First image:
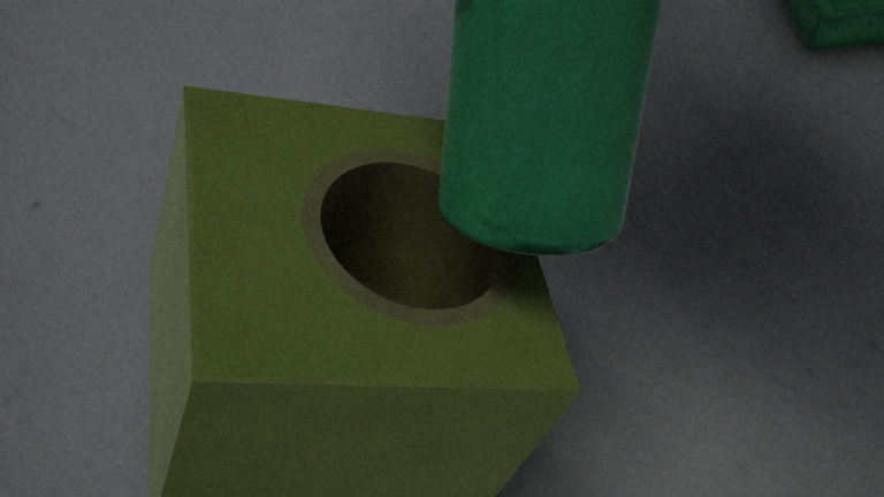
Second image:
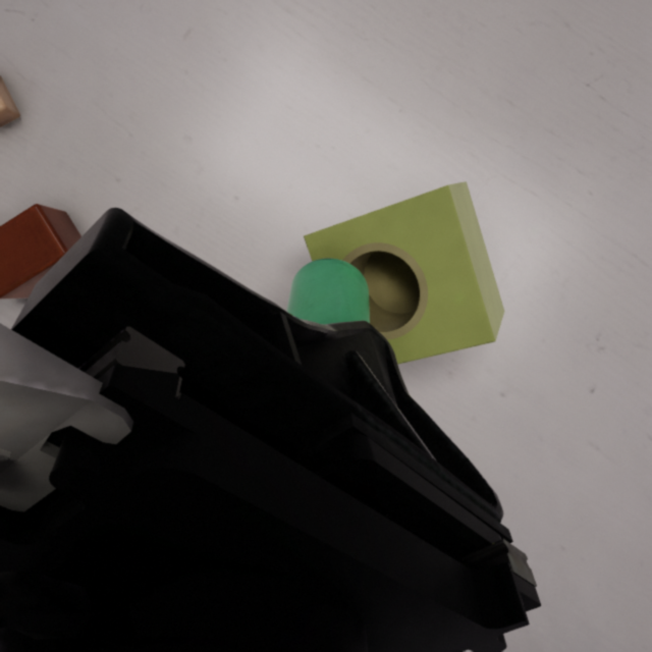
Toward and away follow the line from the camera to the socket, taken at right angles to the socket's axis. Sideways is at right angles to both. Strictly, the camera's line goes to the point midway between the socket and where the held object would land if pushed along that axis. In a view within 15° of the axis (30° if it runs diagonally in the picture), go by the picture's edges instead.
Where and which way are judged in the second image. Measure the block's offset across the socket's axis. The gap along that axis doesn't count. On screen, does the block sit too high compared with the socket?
Yes

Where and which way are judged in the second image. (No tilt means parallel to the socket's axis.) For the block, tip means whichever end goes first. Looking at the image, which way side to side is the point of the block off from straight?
Left

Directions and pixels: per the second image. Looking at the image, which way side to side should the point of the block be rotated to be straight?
Right

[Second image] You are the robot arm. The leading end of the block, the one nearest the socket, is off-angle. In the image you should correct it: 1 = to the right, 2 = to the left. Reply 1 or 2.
1

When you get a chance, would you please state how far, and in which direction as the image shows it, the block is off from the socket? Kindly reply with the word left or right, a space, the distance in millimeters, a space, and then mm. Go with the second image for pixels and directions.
left 16.1 mm

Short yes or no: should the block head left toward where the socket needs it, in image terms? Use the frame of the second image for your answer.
No

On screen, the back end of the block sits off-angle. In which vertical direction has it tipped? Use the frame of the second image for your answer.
Down
